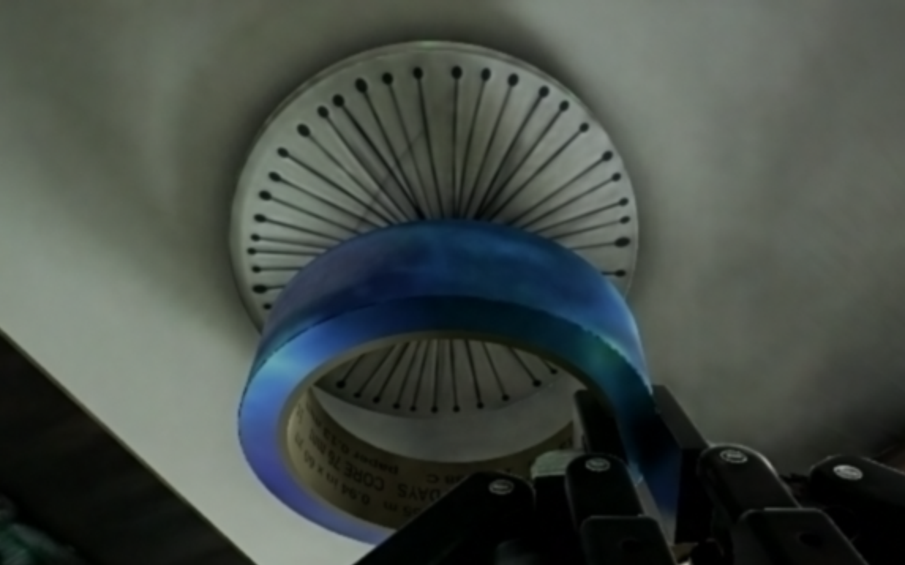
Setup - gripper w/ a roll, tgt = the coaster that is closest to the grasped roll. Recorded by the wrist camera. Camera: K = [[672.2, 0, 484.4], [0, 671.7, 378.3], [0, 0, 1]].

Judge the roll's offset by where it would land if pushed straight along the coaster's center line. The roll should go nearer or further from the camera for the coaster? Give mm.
Nearer, 24 mm.
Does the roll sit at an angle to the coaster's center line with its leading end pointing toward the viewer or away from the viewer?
Toward
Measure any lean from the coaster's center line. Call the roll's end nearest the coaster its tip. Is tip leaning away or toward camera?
toward
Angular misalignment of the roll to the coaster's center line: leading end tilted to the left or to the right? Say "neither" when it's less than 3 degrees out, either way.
Right
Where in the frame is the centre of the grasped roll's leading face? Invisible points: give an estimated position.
[452, 377]
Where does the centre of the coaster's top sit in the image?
[438, 268]
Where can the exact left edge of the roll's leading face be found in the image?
[265, 380]
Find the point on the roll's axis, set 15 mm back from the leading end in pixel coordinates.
[451, 422]
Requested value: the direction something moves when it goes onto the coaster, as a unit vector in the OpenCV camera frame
[-0.09, -0.61, 0.79]
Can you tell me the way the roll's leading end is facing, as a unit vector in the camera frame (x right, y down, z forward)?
[-0.01, -0.73, 0.68]
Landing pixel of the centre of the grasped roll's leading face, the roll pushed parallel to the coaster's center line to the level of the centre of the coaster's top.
[449, 346]
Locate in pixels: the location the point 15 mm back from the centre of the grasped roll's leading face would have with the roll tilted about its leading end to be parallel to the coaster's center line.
[455, 414]
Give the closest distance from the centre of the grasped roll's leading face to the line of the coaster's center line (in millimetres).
24
